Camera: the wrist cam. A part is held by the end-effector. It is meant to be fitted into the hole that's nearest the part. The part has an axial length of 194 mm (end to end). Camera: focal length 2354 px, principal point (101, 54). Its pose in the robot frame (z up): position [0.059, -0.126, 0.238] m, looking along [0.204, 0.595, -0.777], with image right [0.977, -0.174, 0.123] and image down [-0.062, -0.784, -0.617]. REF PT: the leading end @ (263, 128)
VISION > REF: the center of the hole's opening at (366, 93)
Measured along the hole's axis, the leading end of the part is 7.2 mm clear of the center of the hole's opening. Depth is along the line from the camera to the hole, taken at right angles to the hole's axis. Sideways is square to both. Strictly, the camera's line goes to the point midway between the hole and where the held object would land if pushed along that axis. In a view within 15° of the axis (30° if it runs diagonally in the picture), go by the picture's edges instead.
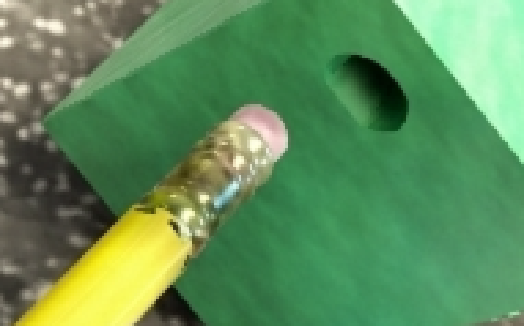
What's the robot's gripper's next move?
Swing the part's rear end 10° farther from the camera, pivoting on its leading end. Shift the part 4.9 mm right and 6.2 mm closer to the camera. Then guide it straight in.
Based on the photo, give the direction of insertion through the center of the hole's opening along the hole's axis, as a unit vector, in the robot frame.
[0.74, 0.67, 0.00]
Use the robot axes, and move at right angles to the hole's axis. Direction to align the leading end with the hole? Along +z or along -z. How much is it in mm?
+z, 4.6 mm
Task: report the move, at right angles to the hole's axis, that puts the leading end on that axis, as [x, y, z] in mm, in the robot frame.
[4.3, -4.8, 4.6]
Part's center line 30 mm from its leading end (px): (100, 297)
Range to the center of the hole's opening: 23.4 cm
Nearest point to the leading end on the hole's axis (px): (325, 136)
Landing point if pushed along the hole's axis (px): (304, 86)
